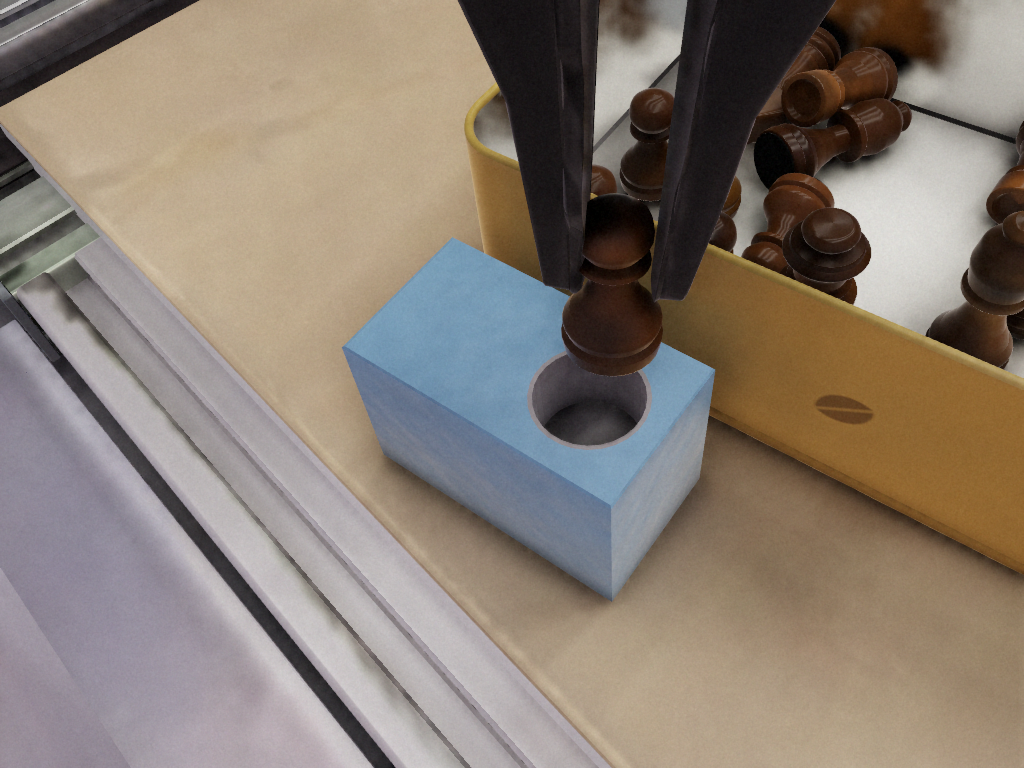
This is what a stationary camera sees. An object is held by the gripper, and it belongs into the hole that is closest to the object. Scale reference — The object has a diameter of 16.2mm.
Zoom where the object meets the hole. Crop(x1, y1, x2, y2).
crop(410, 130, 810, 530)
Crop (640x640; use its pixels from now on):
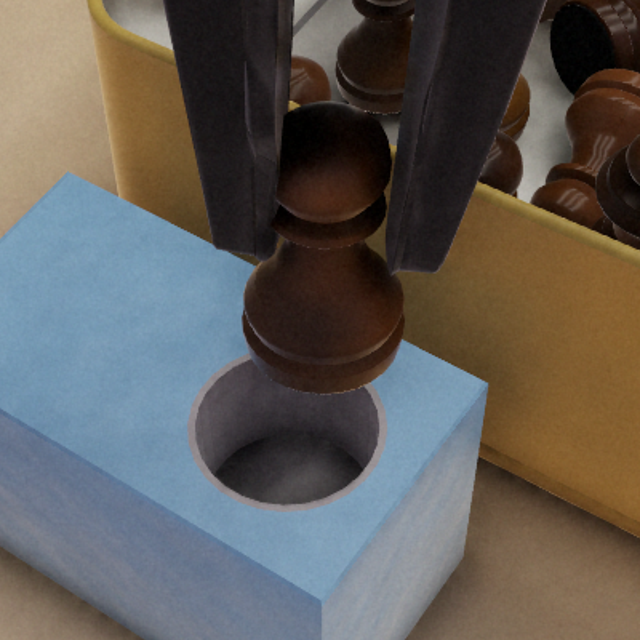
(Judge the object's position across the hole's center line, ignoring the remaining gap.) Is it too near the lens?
Yes
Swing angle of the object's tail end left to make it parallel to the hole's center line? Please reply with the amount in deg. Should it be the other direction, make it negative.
+1
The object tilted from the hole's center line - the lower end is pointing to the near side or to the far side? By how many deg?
7° to the near side
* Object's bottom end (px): (322, 342)
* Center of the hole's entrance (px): (286, 426)
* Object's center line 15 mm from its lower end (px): (324, 232)
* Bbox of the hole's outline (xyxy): [195, 352, 378, 504]
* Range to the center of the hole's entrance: 17.1 cm
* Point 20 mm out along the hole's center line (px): (282, 315)
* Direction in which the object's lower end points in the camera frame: [0.06, 0.66, 0.75]
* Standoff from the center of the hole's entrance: 17.5 mm
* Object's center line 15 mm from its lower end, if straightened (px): (321, 245)
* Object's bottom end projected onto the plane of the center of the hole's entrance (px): (322, 437)
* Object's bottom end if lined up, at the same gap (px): (282, 330)
